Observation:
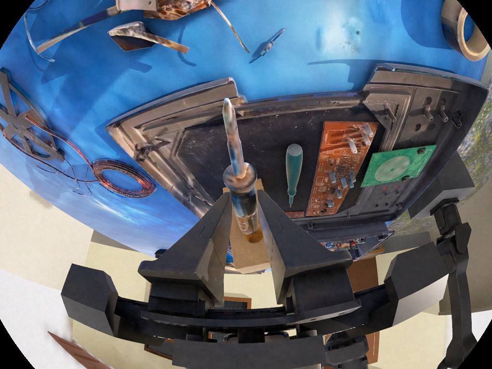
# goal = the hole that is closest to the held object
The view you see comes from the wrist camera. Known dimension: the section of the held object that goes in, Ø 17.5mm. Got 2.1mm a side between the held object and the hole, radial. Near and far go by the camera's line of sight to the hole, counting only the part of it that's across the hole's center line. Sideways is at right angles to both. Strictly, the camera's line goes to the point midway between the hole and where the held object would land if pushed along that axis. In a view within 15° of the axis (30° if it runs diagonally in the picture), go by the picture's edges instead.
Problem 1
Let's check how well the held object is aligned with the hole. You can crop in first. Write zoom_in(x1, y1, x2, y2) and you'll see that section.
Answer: zoom_in(200, 190, 300, 290)
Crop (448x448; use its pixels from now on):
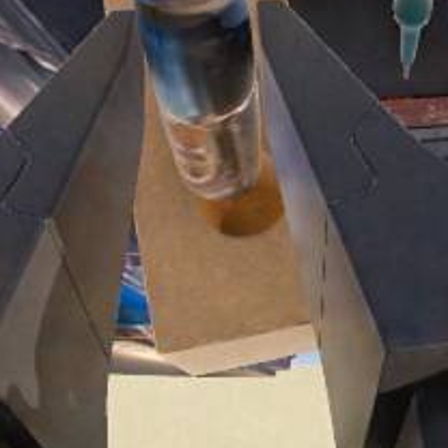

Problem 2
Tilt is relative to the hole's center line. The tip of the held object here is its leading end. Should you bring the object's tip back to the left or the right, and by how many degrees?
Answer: The right, 6°

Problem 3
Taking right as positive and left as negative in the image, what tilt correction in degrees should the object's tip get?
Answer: 6°

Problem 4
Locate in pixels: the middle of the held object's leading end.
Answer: [220, 164]

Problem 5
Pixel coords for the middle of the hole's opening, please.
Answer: [242, 192]

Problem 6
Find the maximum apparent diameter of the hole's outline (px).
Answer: 95 px

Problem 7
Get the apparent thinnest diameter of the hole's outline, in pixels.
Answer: 88 px

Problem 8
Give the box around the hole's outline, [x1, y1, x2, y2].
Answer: [196, 148, 290, 237]

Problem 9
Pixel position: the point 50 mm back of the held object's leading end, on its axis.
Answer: [199, 49]

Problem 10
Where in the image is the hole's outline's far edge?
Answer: [223, 153]

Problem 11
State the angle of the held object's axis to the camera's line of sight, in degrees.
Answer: 22°

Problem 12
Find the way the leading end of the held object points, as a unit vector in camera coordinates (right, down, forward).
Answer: [0.08, 0.56, 0.83]

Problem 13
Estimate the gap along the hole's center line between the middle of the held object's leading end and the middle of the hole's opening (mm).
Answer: 19.1 mm

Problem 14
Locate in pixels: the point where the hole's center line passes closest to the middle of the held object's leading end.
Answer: [229, 163]

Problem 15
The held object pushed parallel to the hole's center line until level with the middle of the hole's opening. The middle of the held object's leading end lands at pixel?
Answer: [234, 193]
